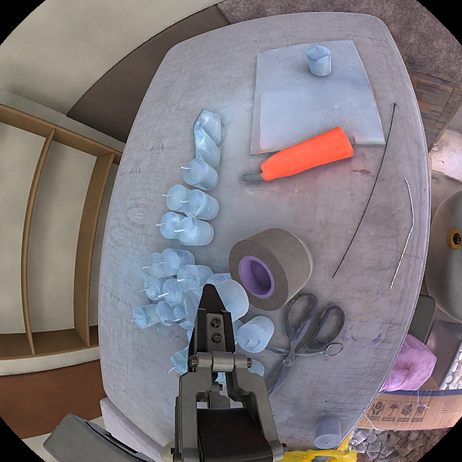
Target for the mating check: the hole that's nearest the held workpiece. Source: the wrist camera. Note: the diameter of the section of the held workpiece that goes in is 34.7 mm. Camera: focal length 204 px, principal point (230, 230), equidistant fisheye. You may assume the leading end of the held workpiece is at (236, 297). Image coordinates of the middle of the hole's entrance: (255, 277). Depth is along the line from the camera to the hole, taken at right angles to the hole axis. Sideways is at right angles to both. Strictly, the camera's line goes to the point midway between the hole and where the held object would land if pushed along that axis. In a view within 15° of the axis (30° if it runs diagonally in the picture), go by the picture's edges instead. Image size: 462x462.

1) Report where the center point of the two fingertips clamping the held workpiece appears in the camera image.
(205, 299)
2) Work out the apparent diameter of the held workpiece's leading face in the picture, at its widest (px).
38
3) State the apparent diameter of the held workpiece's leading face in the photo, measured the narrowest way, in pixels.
23
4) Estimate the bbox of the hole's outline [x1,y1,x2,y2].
[240, 259, 271, 295]
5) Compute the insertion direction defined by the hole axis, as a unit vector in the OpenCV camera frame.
[0.72, -0.28, 0.63]
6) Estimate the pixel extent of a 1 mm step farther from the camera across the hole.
0.7
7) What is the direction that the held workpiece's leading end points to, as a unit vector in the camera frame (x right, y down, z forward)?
[0.76, -0.13, 0.64]
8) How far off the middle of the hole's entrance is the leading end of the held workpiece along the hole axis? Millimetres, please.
24.4 mm
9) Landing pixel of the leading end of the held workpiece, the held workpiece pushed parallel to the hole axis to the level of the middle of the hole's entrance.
(254, 285)
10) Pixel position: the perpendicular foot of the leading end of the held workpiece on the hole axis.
(236, 290)
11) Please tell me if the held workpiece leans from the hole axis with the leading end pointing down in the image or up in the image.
Down
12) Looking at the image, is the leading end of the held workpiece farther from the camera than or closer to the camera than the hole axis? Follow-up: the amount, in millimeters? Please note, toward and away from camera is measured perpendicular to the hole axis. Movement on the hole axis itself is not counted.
6.4 mm farther
